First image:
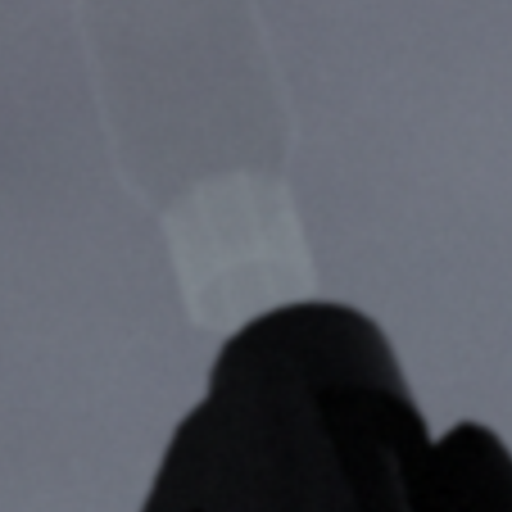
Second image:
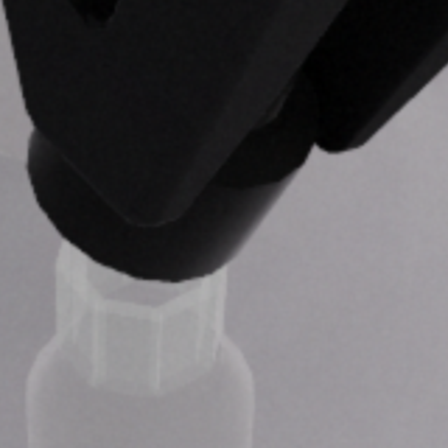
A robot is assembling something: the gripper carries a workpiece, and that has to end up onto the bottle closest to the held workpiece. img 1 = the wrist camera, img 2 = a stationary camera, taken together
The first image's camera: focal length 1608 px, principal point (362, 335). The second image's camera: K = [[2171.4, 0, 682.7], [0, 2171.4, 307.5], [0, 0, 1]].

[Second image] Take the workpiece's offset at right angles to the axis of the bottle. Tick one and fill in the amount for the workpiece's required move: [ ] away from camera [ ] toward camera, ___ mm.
Away from camera, 2.3 mm
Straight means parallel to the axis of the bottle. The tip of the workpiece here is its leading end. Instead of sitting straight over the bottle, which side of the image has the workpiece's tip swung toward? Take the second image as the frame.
Left
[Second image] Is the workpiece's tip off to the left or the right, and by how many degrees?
The left, 20.7°
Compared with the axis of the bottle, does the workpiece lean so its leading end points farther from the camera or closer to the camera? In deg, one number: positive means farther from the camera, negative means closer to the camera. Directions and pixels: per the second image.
4.5
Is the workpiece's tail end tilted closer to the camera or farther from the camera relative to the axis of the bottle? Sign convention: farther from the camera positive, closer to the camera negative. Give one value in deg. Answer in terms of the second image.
-4.5
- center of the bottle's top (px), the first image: (251, 294)
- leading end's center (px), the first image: (302, 380)
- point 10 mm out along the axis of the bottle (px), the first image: (276, 376)
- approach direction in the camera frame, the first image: [-0.28, -0.81, 0.52]
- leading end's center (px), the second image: (142, 183)
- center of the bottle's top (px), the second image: (144, 254)
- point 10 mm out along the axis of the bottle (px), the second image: (144, 173)
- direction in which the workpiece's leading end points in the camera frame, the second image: [-0.53, 0.52, 0.67]
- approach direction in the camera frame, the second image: [-0.19, 0.62, 0.76]
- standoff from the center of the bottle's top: 11.4 mm
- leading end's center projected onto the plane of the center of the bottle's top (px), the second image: (141, 275)
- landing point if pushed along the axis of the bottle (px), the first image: (272, 286)
